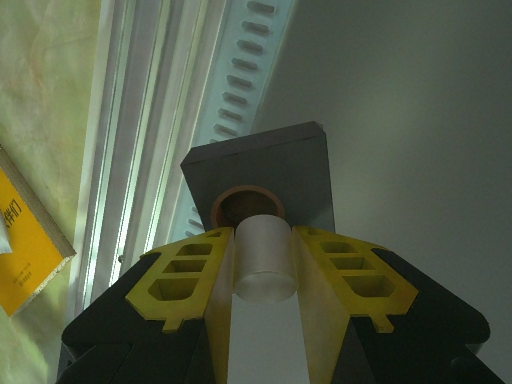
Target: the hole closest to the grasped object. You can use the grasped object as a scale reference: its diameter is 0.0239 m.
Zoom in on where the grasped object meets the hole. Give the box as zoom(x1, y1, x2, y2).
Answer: zoom(190, 160, 350, 320)
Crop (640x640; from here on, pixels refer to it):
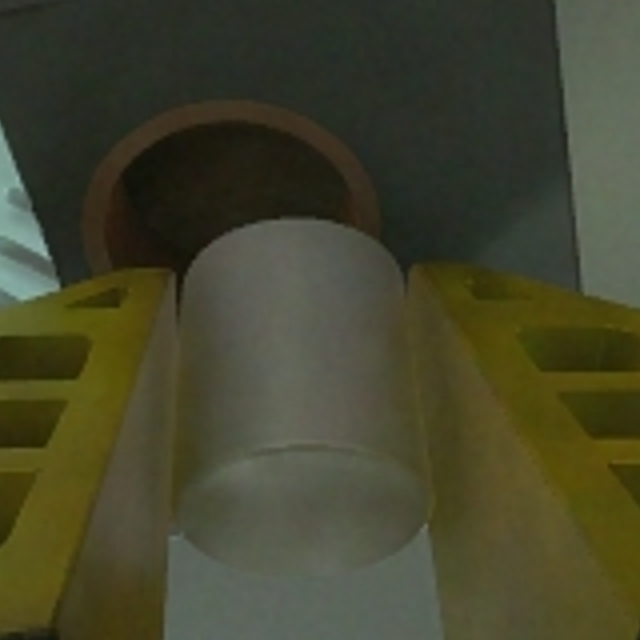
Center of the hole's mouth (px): (231, 234)
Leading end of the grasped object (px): (293, 294)
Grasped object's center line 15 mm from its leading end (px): (298, 414)
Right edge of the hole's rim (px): (359, 232)
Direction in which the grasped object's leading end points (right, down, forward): [-0.01, -0.66, 0.75]
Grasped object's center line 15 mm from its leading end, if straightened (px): (298, 389)
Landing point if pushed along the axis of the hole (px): (291, 275)
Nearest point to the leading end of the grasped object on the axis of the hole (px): (231, 253)
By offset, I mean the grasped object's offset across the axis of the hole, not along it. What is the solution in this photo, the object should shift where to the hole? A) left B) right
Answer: A
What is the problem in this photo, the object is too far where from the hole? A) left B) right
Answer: B
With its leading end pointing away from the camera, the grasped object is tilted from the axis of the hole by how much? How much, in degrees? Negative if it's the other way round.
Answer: -14
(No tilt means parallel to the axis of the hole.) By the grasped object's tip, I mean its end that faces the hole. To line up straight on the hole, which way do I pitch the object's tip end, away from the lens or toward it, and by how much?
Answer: Away from the lens, 14°
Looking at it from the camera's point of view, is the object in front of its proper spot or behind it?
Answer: behind
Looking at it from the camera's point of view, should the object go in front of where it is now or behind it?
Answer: front
